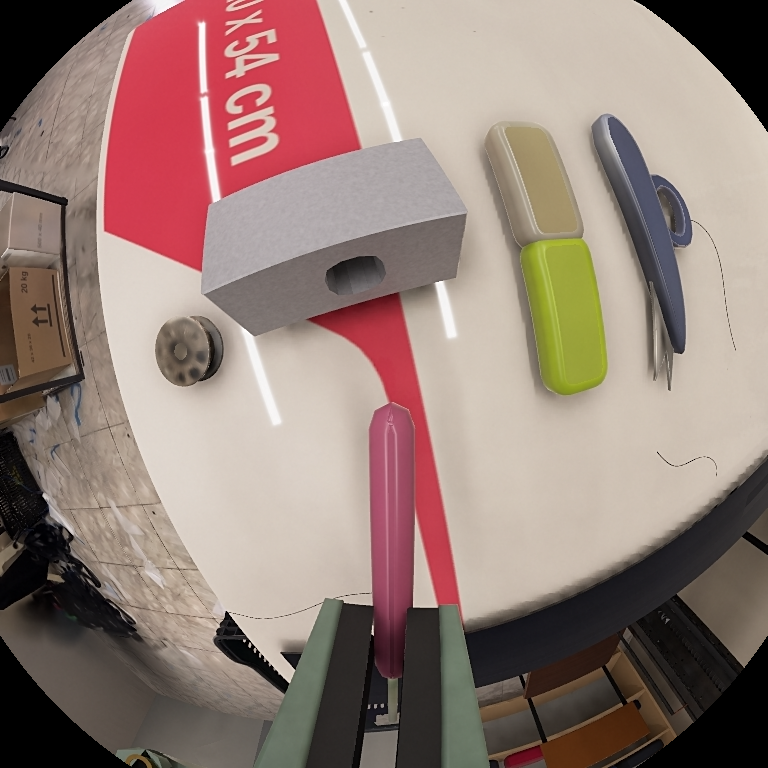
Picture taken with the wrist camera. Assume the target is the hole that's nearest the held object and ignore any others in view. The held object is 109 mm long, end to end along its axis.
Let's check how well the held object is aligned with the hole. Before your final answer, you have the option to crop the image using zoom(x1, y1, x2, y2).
zoom(160, 190, 550, 580)
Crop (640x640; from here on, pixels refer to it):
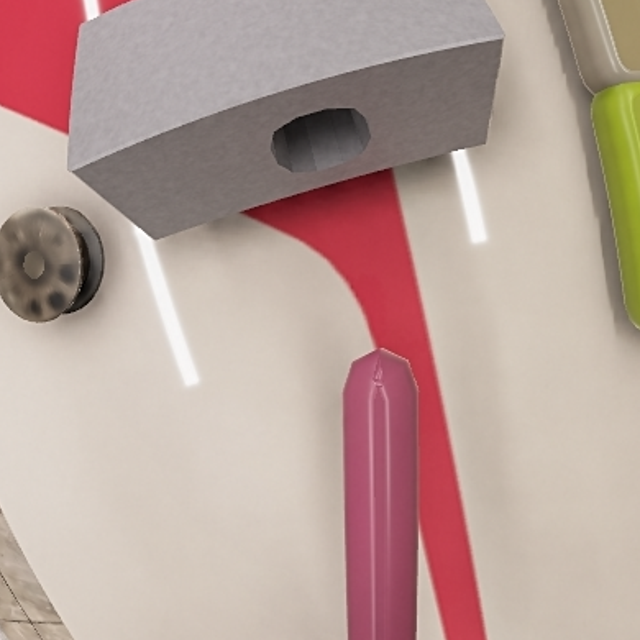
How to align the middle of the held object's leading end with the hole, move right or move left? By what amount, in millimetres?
Left, 0.5 mm
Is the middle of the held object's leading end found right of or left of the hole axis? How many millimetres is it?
Right, 0.5 mm
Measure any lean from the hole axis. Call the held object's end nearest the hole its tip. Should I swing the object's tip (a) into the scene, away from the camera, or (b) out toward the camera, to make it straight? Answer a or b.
a
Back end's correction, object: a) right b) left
a
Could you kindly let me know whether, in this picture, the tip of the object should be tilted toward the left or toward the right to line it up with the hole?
The tip should be tilted toward the left.
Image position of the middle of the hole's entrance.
[321, 142]
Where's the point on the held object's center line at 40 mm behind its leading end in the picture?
[382, 623]
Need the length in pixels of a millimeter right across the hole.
6.5
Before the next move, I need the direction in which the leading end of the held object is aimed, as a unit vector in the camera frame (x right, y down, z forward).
[-0.01, -1.00, 0.04]
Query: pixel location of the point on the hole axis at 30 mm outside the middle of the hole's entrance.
[370, 326]
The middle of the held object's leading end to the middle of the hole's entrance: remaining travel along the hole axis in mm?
33.2 mm
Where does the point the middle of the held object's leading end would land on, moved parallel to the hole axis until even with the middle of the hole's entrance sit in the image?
[324, 141]
